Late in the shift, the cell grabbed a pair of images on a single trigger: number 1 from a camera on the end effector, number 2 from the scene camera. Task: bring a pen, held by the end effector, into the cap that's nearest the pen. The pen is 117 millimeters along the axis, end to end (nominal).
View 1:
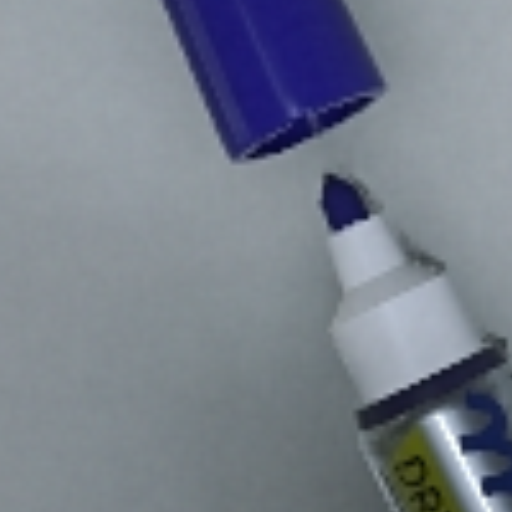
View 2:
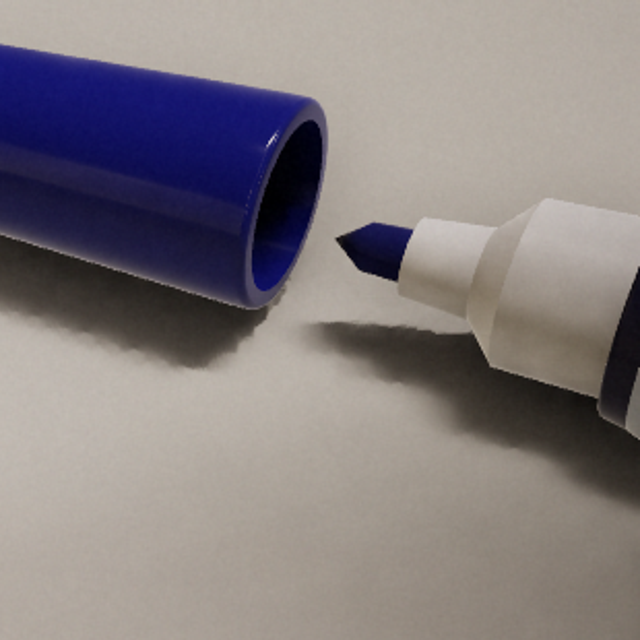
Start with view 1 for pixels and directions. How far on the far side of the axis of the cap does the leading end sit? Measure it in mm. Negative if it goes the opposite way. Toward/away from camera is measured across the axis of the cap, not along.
1.6
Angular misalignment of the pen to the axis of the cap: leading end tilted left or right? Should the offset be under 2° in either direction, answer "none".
none
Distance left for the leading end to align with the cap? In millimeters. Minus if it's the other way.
-0.5
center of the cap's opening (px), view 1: [310, 127]
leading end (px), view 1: [325, 170]
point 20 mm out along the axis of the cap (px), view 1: [389, 292]
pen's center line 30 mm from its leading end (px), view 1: [444, 416]
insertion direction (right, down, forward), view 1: [-0.44, -0.90, -0.03]
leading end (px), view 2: [334, 238]
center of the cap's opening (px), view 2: [287, 207]
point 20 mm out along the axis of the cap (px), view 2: [516, 261]
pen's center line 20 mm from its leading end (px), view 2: [570, 295]
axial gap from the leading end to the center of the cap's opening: 4.8 mm
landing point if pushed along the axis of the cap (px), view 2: [282, 225]
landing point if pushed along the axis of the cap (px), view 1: [307, 131]
